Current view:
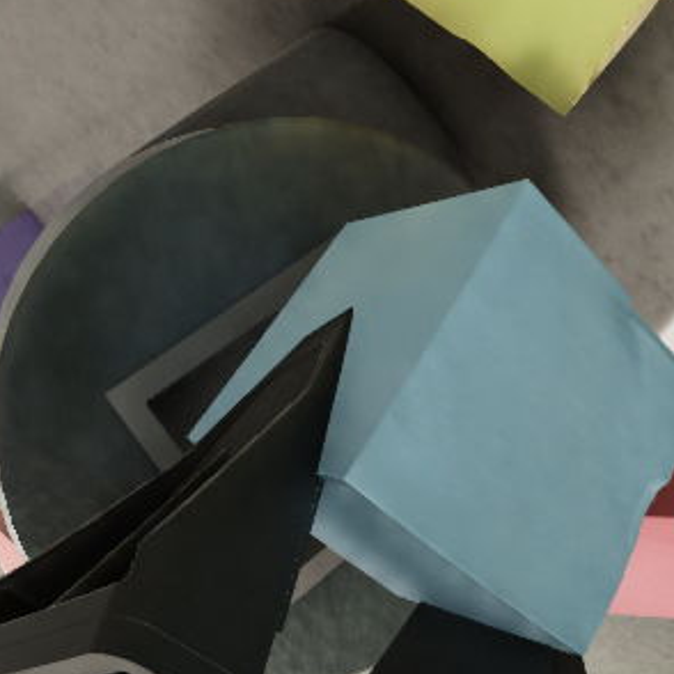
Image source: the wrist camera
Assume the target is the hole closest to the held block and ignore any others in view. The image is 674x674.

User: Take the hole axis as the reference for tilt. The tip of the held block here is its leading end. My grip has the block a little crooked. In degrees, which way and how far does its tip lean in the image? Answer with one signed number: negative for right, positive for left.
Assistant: 7°
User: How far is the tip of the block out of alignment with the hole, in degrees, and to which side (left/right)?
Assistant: 7 degrees, left
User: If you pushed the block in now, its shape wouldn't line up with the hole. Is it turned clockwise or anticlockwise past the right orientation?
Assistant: It's turned anticlockwise past it.
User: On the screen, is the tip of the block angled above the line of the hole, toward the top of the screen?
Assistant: No
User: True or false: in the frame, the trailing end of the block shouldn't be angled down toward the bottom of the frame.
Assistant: False
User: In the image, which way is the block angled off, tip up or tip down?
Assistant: Tip down
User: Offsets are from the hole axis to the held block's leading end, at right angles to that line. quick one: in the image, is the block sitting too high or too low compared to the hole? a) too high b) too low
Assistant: a
